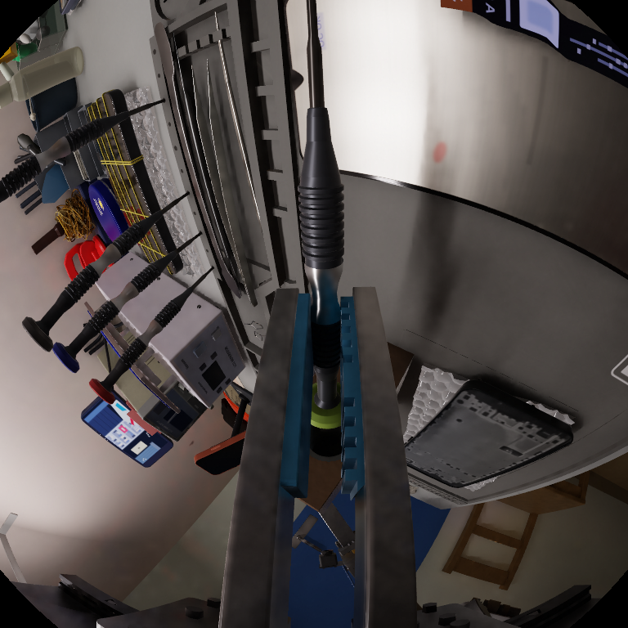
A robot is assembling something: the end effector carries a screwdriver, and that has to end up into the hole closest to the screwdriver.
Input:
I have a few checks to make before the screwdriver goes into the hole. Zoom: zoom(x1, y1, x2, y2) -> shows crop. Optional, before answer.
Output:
zoom(210, 210, 480, 480)
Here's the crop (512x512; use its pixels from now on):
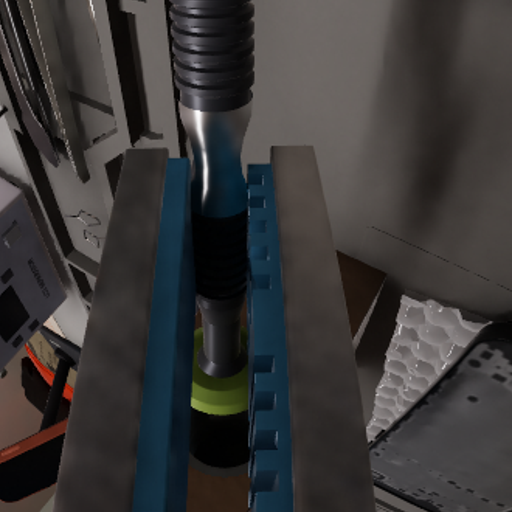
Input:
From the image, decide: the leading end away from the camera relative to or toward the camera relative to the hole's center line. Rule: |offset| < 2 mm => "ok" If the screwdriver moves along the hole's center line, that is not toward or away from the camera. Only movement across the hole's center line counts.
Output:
Away
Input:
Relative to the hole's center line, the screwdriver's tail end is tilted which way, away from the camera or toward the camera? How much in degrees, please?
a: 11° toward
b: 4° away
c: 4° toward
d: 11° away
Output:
d
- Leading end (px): x=222, y=374
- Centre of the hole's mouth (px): x=225, y=425
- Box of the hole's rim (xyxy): [180, 385, 269, 467]
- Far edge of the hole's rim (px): x=222, y=385
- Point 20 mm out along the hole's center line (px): x=223, y=396
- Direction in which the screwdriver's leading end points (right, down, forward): [0.05, 0.80, 0.60]
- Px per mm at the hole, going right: 4.4
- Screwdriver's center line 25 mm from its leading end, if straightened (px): x=218, y=312
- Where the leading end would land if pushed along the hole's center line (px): x=224, y=411
